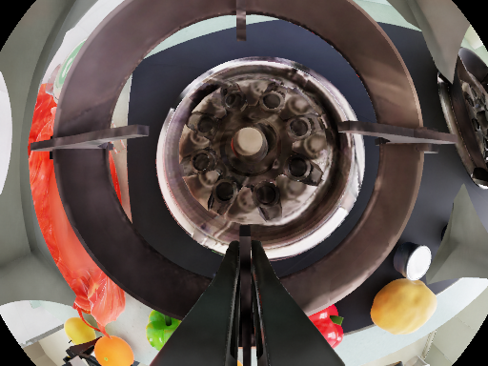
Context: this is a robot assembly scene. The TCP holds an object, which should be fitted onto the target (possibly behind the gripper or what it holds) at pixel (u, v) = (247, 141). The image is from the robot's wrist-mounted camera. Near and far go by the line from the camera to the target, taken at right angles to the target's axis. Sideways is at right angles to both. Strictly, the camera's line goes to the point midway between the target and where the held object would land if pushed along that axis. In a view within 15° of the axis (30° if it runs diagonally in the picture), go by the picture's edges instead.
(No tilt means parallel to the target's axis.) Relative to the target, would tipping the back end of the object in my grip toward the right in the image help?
No
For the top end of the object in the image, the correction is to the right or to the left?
left
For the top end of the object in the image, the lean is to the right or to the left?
right
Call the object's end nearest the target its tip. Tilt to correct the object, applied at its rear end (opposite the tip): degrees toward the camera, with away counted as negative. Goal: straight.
-12°
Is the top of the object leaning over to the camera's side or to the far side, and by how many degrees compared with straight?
To the camera's side, 12 degrees.
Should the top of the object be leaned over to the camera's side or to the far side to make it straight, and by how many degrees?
To the far side, 12 degrees.
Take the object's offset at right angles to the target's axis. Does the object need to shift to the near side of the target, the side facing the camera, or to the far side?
far
